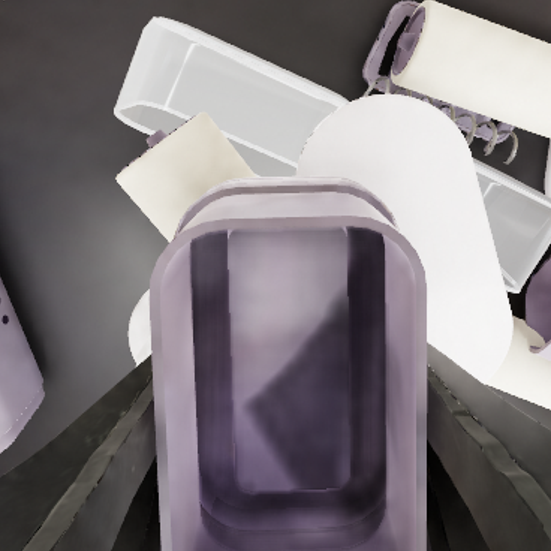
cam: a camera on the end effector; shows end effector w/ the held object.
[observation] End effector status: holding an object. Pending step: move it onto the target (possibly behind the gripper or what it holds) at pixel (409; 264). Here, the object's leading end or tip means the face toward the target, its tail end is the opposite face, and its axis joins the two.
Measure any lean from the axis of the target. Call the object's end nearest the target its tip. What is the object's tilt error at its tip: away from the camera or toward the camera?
The tip is off by 8° away from the camera.
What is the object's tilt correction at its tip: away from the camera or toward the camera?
The tip needs 8° toward the camera.
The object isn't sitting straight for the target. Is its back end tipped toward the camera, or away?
Toward
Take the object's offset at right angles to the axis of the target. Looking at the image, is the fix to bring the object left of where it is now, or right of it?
The fix is to bring it right.
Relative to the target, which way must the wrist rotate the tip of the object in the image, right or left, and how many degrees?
Right, 3 degrees
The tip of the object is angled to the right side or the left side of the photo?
It is angled to the left side.
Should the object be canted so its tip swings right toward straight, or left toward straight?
Right
